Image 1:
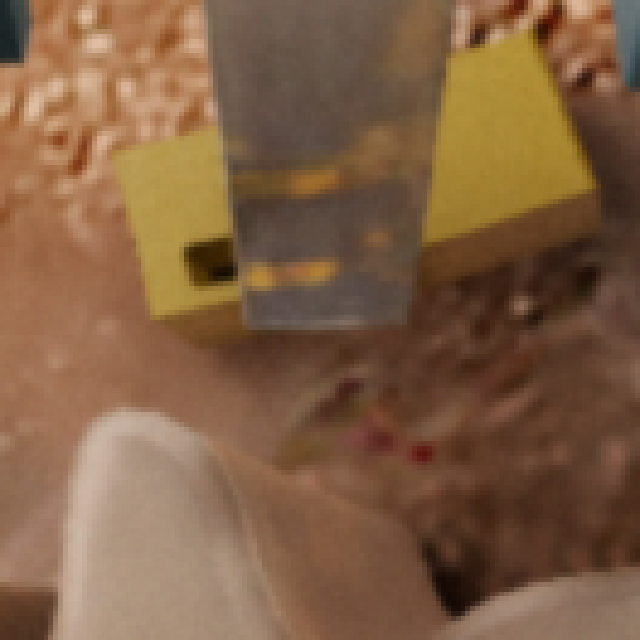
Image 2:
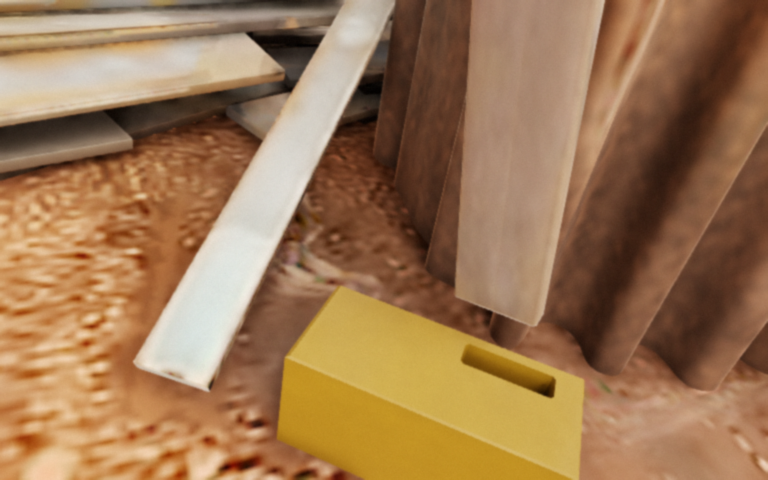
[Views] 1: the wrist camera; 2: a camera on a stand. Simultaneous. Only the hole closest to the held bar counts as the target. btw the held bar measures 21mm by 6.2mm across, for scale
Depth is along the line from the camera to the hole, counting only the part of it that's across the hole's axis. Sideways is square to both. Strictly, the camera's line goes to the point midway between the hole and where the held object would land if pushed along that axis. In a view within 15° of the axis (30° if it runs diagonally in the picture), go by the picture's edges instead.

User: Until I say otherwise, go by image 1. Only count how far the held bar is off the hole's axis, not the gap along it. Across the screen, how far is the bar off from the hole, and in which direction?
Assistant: 9.9 mm to the right
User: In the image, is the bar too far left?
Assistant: No
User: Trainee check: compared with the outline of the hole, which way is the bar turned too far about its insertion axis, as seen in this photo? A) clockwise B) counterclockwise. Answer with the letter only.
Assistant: A
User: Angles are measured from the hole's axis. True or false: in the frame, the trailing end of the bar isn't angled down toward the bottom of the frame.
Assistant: True
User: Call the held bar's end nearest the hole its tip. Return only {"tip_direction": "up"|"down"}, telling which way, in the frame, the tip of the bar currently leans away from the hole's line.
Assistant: {"tip_direction": "down"}
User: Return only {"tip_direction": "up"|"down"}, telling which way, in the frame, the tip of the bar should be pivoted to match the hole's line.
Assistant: {"tip_direction": "up"}
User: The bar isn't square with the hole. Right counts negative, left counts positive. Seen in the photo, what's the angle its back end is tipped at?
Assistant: -9°
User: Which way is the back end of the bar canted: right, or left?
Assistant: It's canted right.
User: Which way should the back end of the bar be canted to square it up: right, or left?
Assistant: It should be canted left.
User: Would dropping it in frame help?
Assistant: No
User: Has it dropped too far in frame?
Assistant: Yes
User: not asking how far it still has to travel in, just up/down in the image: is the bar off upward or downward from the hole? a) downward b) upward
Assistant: a
